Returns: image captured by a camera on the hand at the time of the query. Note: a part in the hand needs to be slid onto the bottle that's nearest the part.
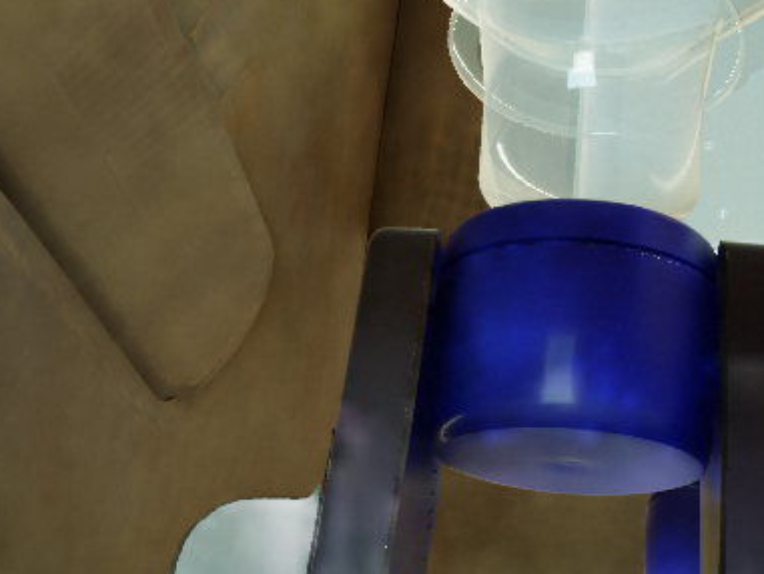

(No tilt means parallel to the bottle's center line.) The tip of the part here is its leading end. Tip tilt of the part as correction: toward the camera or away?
As correction, the tip should be tilted 8° away from the camera.
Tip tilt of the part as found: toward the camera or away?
As found, the tip is tilted 8° toward the camera.
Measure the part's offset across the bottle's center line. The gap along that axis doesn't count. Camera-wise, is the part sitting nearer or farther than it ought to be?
farther
